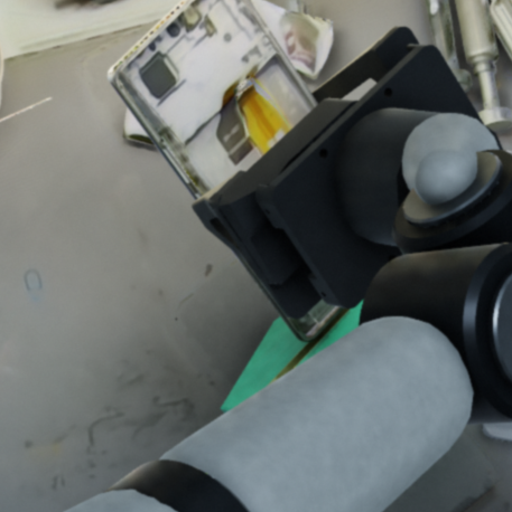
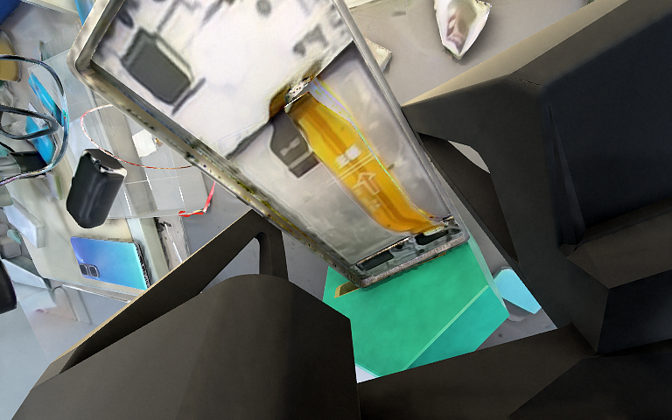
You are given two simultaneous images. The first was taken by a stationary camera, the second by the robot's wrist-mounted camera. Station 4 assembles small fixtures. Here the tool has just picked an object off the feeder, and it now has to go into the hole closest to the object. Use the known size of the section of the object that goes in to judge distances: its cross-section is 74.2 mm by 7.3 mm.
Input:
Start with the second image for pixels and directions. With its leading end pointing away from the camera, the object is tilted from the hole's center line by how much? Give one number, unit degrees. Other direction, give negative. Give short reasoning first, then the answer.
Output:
If it were straight, the object would be seen about 46° from end-on
It's seen about 36° from end-on
Its tail end leans 46 - 36 = 10° toward the camera, so its leading end points away from the camera
Final answer: 10
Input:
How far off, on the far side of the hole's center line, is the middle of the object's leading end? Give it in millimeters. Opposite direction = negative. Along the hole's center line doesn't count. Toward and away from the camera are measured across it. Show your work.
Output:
The second image: leading end at [410, 263], hole at [383, 272]
The first image: leading end at [356, 292], hole at [326, 328]
Let g be the gap along the axis, d the offset away from the second image's camera, and s the offset to the right in the second image
s ≈ 16.9 mm
In the second image it looks -7.5 mm out along the axis: 0.75 g + 0.66 d - 0.04 s = -7.5
In the first image it looks 21.5 mm across the axis (right is positive): -0.68 d + 0.74 s = 21.5
Solving: g = 2.5 mm, d = -13.2 mm
Final answer: -13.2
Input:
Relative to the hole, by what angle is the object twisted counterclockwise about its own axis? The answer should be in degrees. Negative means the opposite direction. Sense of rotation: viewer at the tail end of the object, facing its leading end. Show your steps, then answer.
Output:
Across its leading end, its midline runs from [362, 285] to [467, 237]
Matched to the hole, that would run from [362, 281] to [469, 241]
So it's rolled about 5° counterclockwise
Final answer: 5
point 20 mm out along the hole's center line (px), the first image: [298, 297]
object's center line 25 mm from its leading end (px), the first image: [328, 252]
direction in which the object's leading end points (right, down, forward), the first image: [0.49, 0.73, 0.47]
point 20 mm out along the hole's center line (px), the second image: [366, 255]
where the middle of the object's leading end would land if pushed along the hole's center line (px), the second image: [413, 266]
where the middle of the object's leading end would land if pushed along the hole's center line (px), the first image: [360, 297]
